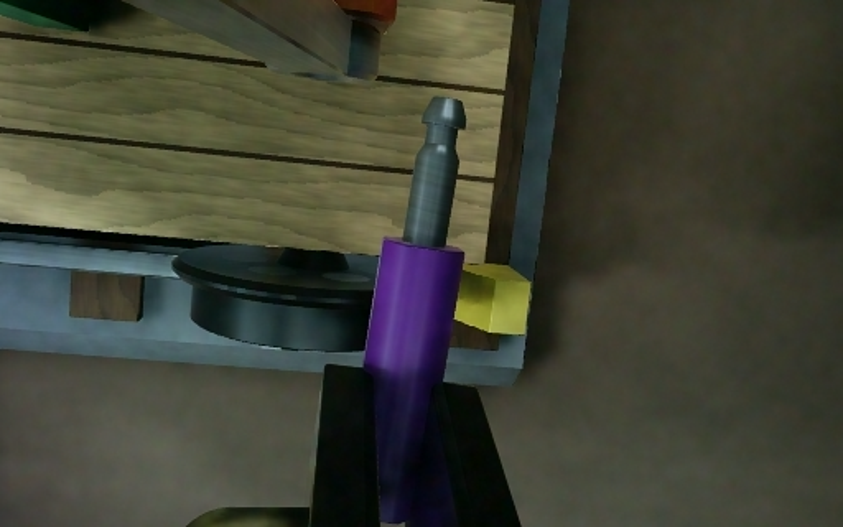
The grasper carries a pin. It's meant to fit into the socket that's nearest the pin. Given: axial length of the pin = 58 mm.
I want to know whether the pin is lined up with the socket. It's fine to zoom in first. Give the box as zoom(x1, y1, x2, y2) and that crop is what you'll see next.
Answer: zoom(170, 0, 630, 460)
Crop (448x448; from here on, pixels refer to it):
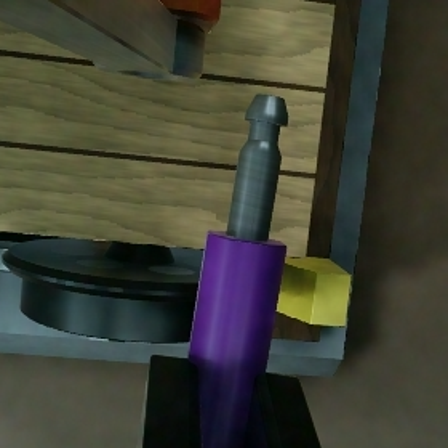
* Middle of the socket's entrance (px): (147, 74)
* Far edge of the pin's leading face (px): (268, 97)
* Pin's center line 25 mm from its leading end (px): (240, 274)
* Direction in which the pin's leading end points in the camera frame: [0.16, -0.98, -0.11]
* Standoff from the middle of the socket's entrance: 1.2 mm
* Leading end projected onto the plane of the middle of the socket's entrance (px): (271, 87)
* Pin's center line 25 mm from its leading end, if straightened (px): (250, 274)

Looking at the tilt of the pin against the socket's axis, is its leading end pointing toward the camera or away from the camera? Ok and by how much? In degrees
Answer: Away, 2 degrees

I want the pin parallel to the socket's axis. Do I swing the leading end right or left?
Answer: Left

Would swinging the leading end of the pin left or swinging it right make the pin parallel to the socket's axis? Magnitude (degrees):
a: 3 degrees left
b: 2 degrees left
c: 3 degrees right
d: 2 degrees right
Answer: a
